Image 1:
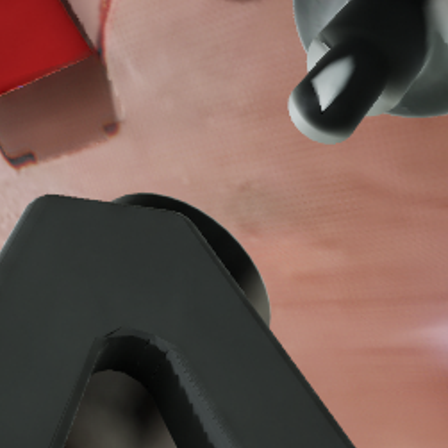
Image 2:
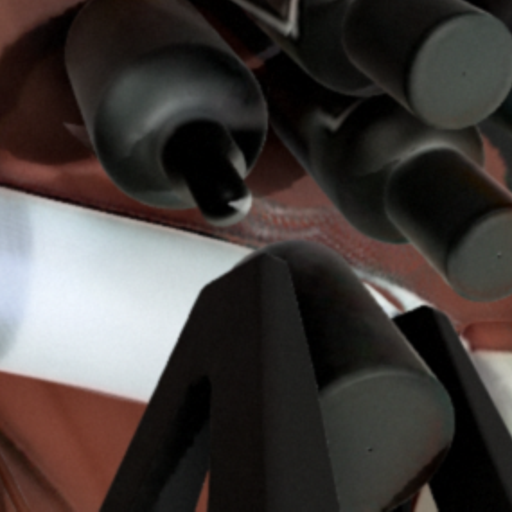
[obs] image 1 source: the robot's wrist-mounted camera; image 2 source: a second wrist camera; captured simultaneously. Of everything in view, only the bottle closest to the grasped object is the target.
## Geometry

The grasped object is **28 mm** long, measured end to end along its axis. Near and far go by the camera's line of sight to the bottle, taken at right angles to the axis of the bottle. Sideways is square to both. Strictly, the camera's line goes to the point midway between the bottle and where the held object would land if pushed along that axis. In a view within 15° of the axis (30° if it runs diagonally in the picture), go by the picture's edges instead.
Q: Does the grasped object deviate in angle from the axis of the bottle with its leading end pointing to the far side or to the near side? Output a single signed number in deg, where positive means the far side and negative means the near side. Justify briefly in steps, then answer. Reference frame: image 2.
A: If it were straight, the grasped object would be seen about 39° from end-on
It's seen about 39° from end-on
Its back end leans 39 - 39 = 0°
Answer: 0
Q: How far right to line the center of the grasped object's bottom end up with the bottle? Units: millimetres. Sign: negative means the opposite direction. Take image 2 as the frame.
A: 0.4
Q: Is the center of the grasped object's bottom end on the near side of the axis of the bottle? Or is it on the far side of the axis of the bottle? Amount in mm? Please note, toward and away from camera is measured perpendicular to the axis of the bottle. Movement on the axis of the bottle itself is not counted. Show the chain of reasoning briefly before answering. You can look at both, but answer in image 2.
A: Image 2: leading end at [282, 305], bottle at [226, 202]
Image 1: leading end at [178, 279], bottle at [321, 112]
Let g be the gap along the axis, d the offset away from image 2's camera, and s the offset to the right in image 2
s ≈ -0.4 mm
In image 2 it looks 15.6 mm out along the axis: 0.53 g + 0.85 d = 15.6
In image 1 it looks 21.8 mm out along the axis: 0.6 g - 0.71 d - 0.36 s = 21.8
Solving: g = 33.3 mm, d = -2.4 mm
Answer: near side, 2.4 mm
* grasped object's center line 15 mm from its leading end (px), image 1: [92, 381]
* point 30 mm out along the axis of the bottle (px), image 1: [208, 252]
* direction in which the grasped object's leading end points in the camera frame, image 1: [0.53, -0.42, 0.74]
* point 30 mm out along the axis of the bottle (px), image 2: [284, 301]
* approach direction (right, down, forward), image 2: [-0.27, -0.38, 0.88]
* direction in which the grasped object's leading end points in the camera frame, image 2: [-0.28, -0.37, 0.88]
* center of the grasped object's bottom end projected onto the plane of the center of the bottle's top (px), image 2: [217, 193]
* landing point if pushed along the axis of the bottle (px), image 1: [308, 120]
